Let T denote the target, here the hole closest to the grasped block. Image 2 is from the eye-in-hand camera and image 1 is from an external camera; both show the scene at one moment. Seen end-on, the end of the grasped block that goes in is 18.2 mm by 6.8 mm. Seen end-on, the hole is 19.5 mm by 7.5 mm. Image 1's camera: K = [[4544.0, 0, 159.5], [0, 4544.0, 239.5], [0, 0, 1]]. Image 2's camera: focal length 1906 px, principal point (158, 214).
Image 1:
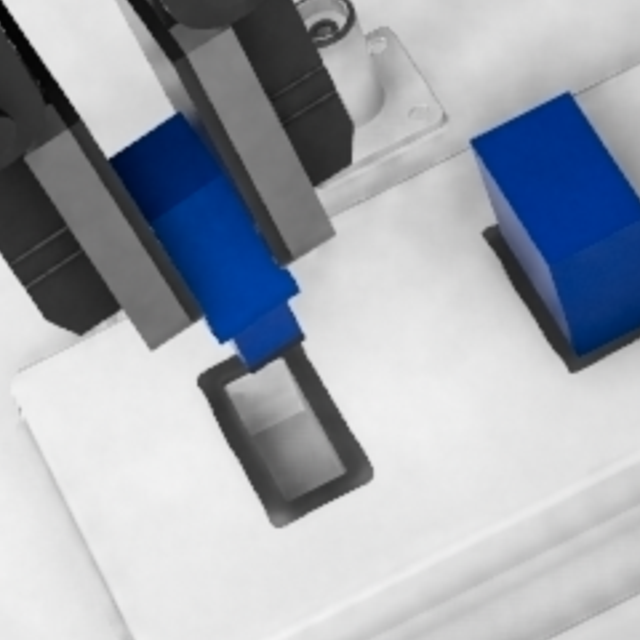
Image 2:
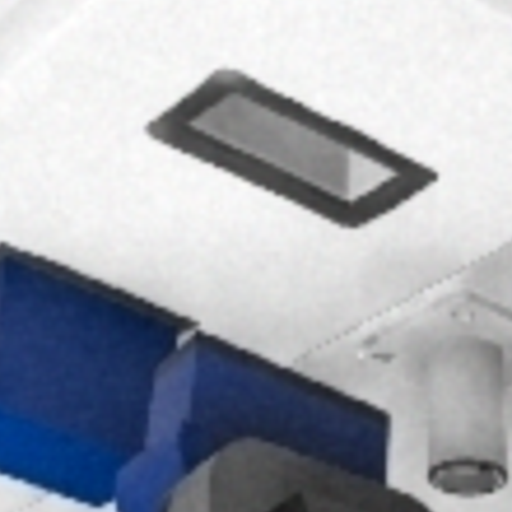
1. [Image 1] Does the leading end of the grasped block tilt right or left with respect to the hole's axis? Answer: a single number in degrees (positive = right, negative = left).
+3
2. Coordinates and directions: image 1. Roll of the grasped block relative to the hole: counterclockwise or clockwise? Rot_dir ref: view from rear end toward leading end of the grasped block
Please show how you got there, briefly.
Across its leading end, its midline runs from (209, 316) to (263, 280)
Matched to the hole, that would run from (208, 314) to (264, 283)
So it's rolled about 7° counterclockwise
Final answer: counterclockwise
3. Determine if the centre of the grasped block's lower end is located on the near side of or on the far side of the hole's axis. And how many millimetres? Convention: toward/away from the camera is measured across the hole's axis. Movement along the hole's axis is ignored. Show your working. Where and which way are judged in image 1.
Image 1: leading end at (236, 298), hole at (283, 426)
Image 2: leading end at (273, 390), hole at (294, 153)
Let g be the gap along the axis, d the offset away from image 1's camera, and s the offset to the right in image 1
s ≈ 0.7 mm
In image 1 it looks 14.1 mm out along the axis: 0.64 g + 0.77 d = 14.1
In image 2 it looks -1.1 mm across the axis (right is positive): 0.73 d - 0.69 s = -1.1
Solving: g = 23.0 mm, d = -0.8 mm
Final answer: near side, 0.8 mm
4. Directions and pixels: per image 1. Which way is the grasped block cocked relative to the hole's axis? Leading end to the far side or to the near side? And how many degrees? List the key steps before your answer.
If it were straight, the grasped block would be seen about 41° from end-on
It's seen about 35° from end-on
Its rear end leans 41 - 35 = 6° to the near side, so its leading end points to the far side
Final answer: far side, 6 deg
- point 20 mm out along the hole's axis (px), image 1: (236, 314)
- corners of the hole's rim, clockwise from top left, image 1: (219, 381), (280, 351), (348, 472), (286, 503)
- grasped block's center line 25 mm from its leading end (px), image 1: (167, 172)
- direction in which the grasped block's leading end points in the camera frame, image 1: [0.29, 0.52, 0.81]
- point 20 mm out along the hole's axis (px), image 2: (287, 356)
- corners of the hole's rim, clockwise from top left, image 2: (178, 129), (232, 90), (406, 177), (350, 211)
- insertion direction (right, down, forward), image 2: [0.06, -0.84, 0.54]
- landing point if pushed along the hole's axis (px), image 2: (281, 152)
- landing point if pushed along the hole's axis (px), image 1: (291, 429)
